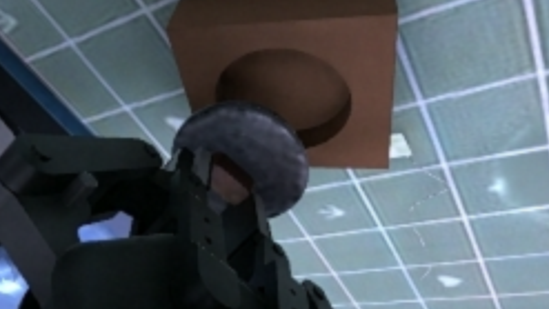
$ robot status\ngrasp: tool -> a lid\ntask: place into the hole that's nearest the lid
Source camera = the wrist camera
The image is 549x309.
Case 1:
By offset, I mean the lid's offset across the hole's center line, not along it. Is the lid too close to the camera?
No.

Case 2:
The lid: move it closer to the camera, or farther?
Closer

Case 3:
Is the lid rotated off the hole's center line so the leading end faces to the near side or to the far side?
Far side

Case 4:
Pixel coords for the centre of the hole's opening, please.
(281, 104)

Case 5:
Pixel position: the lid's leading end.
(244, 150)

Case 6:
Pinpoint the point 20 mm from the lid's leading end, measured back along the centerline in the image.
(233, 177)

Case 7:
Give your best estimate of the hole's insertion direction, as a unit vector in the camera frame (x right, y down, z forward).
[0.18, -0.67, 0.72]

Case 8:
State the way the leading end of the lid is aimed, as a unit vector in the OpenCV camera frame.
[0.25, -0.48, 0.84]

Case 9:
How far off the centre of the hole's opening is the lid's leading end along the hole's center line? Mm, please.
15 mm

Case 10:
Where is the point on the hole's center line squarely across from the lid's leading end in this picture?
(277, 128)

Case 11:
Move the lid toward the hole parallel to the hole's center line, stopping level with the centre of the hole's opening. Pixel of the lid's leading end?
(248, 126)
